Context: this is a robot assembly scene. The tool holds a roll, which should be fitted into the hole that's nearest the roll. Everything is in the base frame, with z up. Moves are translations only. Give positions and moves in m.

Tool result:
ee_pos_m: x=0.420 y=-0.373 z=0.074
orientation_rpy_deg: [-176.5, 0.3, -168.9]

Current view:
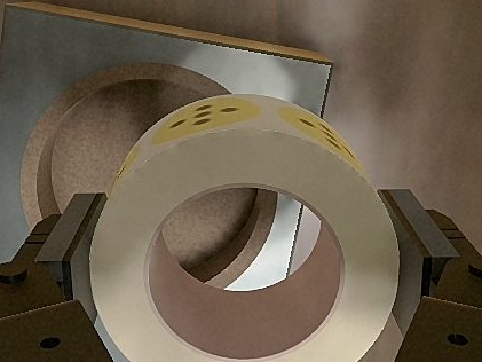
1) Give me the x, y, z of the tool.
x=0.420 y=-0.373 z=0.074
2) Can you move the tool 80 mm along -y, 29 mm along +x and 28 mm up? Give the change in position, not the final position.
x=0.029 y=-0.080 z=0.028
